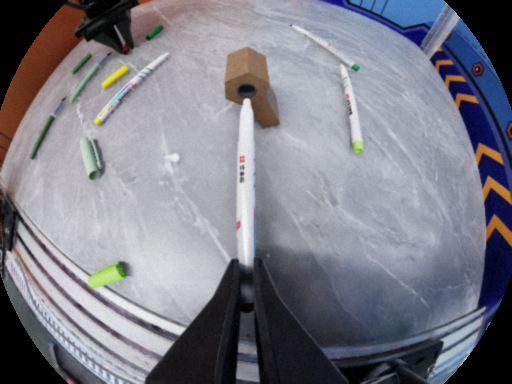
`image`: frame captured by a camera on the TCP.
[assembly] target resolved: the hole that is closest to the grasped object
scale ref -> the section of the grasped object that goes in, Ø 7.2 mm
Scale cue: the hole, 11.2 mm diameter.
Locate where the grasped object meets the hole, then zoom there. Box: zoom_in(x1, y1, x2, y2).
zoom_in(200, 60, 300, 160)
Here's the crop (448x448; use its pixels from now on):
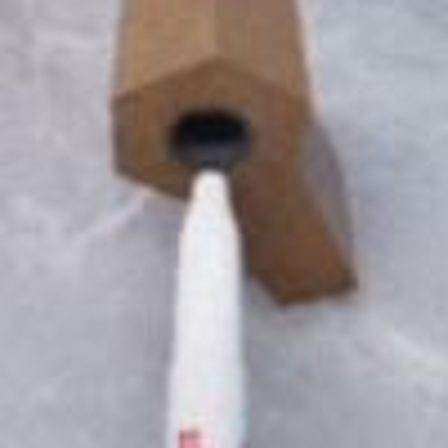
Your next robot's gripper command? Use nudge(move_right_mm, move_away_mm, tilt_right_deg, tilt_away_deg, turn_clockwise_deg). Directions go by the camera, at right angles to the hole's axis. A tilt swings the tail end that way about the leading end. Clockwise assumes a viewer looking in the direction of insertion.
nudge(-0.3, -2.8, 2, -11, 0)
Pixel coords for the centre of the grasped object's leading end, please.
(211, 159)
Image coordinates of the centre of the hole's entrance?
(208, 139)
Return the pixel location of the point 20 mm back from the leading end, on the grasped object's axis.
(208, 278)
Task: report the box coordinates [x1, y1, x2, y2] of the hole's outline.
[169, 110, 248, 166]
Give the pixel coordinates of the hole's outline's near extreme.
(208, 110)
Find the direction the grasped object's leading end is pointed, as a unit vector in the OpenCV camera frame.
[0.00, -1.00, 0.10]
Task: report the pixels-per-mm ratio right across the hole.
7.1
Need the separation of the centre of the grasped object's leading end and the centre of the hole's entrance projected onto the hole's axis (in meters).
0.001
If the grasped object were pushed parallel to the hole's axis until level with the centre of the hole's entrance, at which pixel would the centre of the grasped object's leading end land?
(211, 152)
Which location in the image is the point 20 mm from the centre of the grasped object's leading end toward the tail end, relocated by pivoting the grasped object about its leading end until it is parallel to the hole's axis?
(214, 262)
